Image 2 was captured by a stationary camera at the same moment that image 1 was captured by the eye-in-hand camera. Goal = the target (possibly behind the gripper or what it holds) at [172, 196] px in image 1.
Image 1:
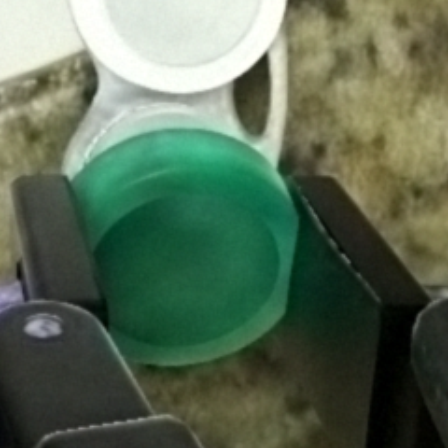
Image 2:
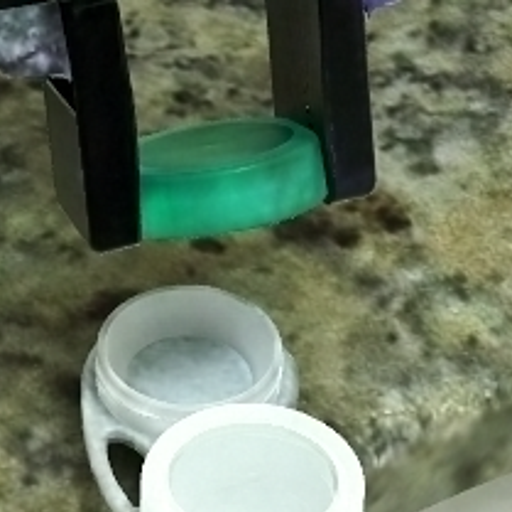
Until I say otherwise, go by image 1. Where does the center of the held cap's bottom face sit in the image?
[170, 228]
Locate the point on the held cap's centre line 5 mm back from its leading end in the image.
[177, 252]
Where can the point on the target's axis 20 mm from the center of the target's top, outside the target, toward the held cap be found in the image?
[199, 215]
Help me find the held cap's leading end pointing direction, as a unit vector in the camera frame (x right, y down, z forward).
[-0.04, -0.47, 0.88]
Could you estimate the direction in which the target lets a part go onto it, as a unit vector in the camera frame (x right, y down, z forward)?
[-0.03, -0.01, 1.00]
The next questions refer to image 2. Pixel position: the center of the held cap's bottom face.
[219, 207]
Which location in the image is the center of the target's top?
[189, 345]
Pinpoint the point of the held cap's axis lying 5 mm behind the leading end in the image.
[214, 172]
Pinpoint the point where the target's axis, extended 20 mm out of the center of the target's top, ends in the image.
[191, 239]
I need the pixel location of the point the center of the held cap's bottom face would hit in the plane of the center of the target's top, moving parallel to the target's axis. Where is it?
[215, 334]
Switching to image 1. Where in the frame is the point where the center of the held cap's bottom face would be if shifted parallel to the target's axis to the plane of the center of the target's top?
[141, 203]
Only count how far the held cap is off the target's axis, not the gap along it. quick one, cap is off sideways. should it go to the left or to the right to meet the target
to the right
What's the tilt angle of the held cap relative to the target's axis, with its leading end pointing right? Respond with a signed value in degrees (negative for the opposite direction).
-1
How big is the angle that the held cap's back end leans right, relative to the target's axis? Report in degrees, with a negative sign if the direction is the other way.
1
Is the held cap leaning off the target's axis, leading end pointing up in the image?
yes
